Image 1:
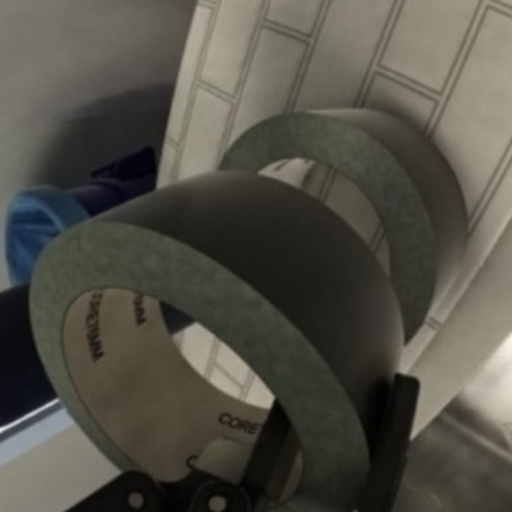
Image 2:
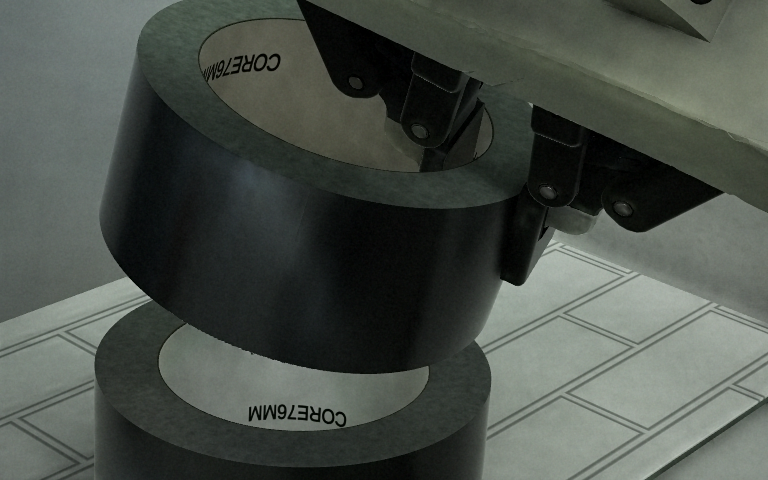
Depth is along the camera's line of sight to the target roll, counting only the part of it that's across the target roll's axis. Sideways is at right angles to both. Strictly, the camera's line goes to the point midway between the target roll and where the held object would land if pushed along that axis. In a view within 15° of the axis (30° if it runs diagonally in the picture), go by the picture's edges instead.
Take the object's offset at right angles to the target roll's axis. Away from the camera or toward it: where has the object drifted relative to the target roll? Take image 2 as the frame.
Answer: Toward it
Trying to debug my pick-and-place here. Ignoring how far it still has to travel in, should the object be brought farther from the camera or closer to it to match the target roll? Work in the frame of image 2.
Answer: Farther
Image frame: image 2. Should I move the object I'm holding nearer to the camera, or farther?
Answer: I should move it farther.
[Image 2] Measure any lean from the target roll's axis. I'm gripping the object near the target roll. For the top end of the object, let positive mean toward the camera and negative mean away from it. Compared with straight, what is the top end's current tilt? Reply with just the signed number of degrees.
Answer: 6.8
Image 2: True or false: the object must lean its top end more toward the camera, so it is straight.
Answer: False
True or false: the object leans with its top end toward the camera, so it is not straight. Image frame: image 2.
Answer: True
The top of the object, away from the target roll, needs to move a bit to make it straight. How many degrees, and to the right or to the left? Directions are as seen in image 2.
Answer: 12.1° to the left
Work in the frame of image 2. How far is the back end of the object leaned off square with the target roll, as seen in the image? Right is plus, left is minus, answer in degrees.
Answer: 12.1°
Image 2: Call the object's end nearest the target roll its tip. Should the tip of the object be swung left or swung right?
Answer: It should be swung right.
